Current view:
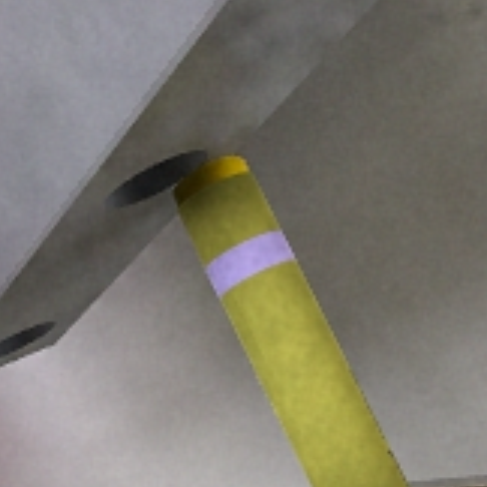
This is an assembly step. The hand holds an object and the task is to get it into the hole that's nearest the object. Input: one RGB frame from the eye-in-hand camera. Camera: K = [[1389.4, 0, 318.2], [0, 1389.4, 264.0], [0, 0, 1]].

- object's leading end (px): (206, 173)
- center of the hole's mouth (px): (155, 179)
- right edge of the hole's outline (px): (208, 152)
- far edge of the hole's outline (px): (162, 191)
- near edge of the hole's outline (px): (148, 167)
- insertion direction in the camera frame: [-0.47, -0.87, 0.12]
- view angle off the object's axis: 76 degrees
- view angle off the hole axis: 77 degrees
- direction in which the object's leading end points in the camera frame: [-0.44, -0.88, 0.15]
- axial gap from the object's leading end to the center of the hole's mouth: 0.5 mm
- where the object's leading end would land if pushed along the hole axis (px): (203, 168)
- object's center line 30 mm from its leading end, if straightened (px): (358, 462)
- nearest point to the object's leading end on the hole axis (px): (158, 184)
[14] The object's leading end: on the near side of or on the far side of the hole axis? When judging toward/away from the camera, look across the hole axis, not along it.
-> far side
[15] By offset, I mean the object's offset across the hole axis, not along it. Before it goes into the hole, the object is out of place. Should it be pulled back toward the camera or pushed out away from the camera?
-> Pulled back
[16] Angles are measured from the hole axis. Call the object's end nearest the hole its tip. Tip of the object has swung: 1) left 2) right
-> 2
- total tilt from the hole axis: 2 degrees
